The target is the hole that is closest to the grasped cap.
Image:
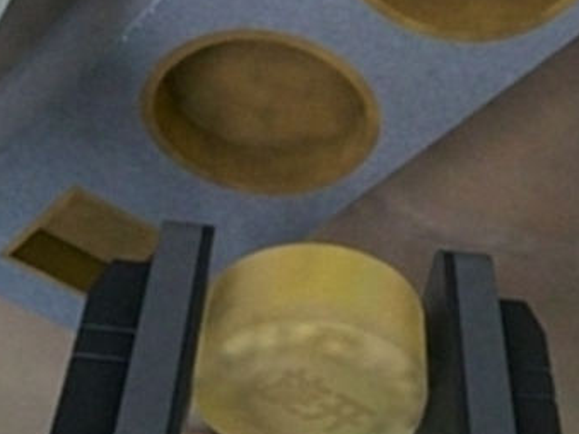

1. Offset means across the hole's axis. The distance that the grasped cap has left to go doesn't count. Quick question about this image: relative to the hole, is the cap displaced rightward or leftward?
It's displaced rightward.

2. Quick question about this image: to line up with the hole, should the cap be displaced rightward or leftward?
It should be displaced leftward.

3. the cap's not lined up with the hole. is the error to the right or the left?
to the right

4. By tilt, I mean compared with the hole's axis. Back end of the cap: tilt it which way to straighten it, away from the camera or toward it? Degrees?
Away from the camera, 4°

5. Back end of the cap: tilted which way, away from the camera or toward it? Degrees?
Toward the camera, 4°
